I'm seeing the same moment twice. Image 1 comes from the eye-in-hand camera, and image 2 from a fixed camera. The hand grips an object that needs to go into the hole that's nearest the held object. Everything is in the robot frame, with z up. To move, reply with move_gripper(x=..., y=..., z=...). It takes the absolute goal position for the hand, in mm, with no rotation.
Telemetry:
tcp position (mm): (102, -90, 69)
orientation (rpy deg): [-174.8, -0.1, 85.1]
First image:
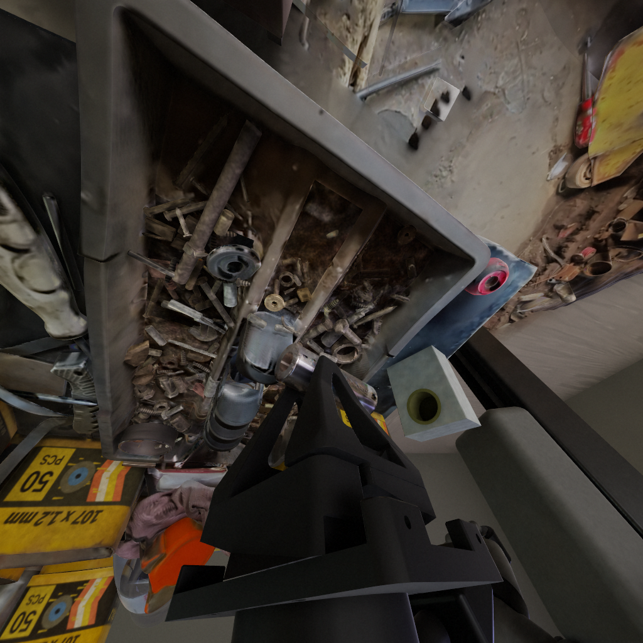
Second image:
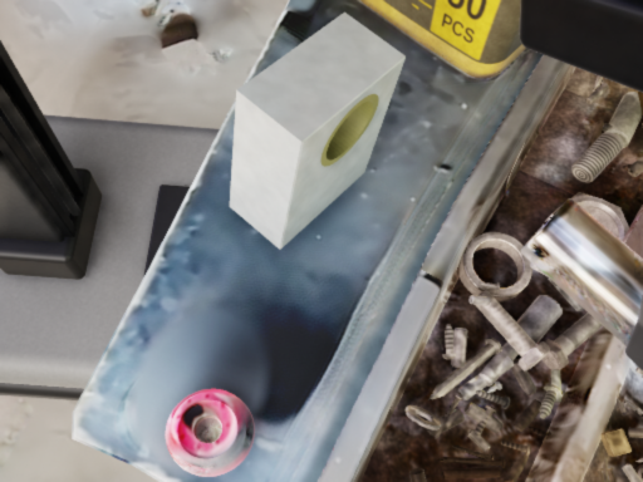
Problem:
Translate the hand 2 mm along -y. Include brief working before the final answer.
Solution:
Now at (102, -90, 69)
Move by (0, -2, 0)
x: 102 + 0 = 102
y: -90 - 2 = -92
z: 69 + 0 = 69
=> move_gripper(x=102, y=-92, z=69)
